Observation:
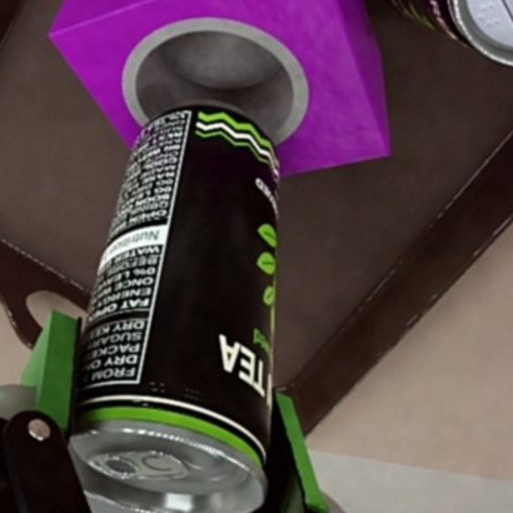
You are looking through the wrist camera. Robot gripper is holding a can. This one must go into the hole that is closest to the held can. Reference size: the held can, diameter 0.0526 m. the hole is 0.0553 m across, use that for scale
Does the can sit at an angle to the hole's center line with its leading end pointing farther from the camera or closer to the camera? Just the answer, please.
Farther
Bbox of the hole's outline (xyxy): [135, 30, 293, 150]
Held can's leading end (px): [207, 144]
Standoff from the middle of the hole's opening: 3.5 mm
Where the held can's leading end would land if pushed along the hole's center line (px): [208, 137]

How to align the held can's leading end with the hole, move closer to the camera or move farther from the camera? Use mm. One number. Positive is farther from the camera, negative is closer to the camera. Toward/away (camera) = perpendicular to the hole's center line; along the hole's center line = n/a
-21.0
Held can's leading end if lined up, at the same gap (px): [211, 102]
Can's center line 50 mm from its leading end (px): [191, 250]
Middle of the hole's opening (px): [212, 96]

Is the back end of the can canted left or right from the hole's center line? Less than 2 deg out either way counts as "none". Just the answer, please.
none
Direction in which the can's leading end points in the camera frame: [0.16, -0.69, 0.71]
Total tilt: 4.1 deg
